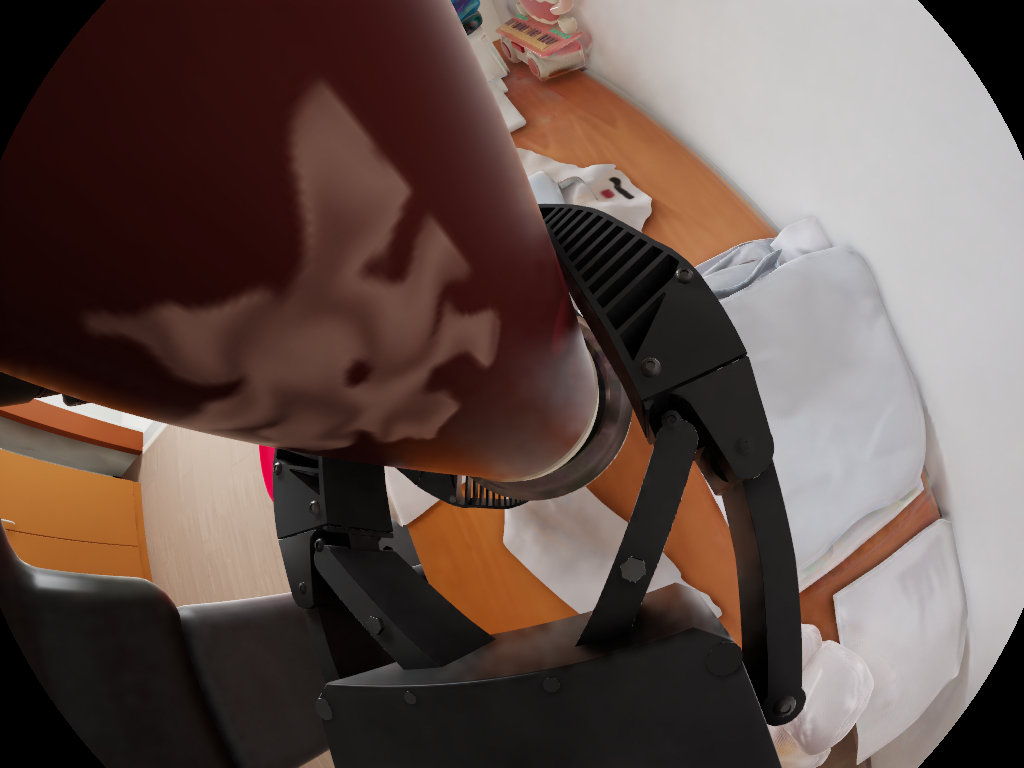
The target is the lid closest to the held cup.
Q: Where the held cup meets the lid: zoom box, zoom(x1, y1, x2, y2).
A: zoom(150, 0, 730, 580)
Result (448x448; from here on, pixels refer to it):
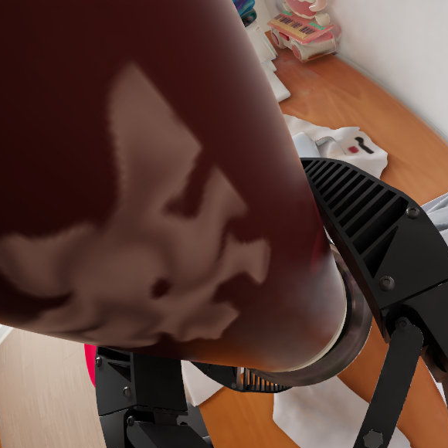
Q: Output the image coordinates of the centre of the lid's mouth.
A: (292,305)
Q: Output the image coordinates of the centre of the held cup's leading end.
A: (284,309)
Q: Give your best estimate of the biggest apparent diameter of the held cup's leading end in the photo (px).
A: 124 px
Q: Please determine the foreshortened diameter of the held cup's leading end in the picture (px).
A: 111 px
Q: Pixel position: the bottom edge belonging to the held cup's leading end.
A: (283,371)
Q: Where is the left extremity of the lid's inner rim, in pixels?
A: (235,309)
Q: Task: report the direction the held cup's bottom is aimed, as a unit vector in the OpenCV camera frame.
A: [0.36, 0.32, 0.88]
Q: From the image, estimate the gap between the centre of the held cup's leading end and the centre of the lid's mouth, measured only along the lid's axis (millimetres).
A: 14.9 mm
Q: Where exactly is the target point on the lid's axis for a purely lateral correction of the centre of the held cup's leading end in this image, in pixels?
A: (285,298)
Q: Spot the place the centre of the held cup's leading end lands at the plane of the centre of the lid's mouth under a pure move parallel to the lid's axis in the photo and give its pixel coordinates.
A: (292,315)
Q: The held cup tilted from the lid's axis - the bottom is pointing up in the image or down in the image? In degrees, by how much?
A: down, 2.9 degrees
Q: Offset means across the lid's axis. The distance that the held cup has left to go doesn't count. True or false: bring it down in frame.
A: False
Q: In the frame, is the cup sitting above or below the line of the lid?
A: Below
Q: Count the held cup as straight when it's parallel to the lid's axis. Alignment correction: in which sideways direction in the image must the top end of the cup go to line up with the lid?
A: Right
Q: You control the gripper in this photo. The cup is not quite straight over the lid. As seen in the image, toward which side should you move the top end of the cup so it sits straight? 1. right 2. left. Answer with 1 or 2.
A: 1
